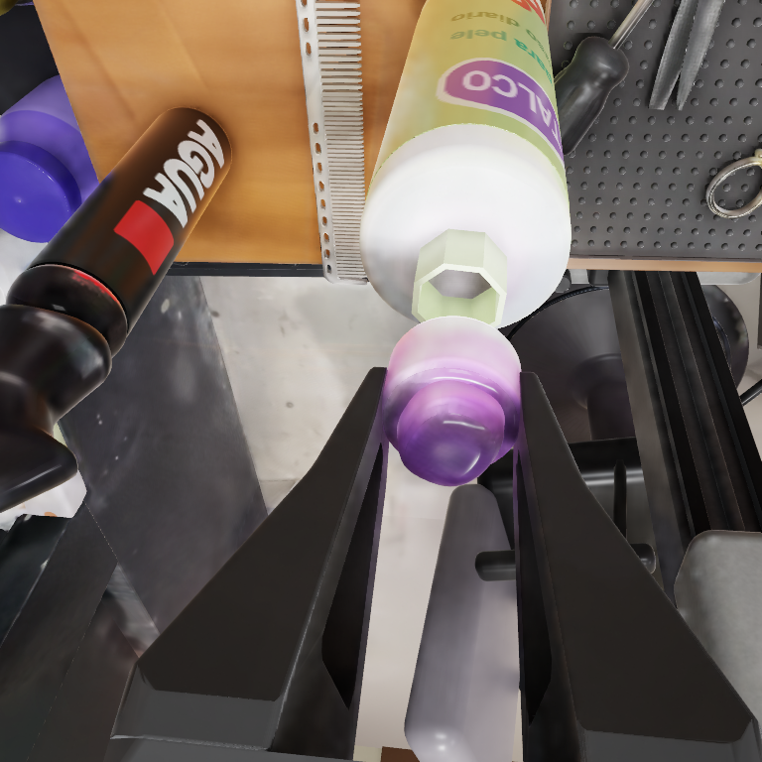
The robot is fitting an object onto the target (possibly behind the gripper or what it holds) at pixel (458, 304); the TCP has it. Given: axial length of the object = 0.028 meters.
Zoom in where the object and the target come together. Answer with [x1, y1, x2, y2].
[270, 200, 600, 530]
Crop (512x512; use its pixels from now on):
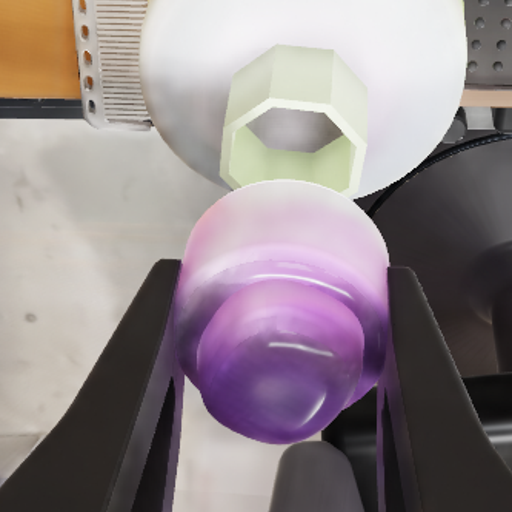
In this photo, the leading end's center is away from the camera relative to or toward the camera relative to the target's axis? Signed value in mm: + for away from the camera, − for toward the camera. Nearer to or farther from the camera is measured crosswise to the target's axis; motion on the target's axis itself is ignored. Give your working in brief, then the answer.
Leading end at (285, 263), target at (291, 161)
Gap along the axis ≈ 19.6 mm
Pushed straight on, it lands at (293, 175)
Its miss has a component of 14.0 px away from the camera
Scale that way ≈ 5.42 px/mm
Offset = 14.0 / 5.42 = 2.6 mm
=> 2.6
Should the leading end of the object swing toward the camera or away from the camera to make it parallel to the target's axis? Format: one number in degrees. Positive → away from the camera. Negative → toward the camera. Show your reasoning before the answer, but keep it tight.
If it were straight, the object would be seen about 42° from end-on
It's seen about 35° from end-on
Its back end leans 42 - 35 = 7° toward the camera, so its leading end points away from the camera
=> -7
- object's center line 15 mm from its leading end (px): (279, 332)
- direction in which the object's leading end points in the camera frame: [0.14, -0.58, 0.80]
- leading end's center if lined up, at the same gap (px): (284, 249)
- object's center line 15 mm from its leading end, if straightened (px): (279, 344)
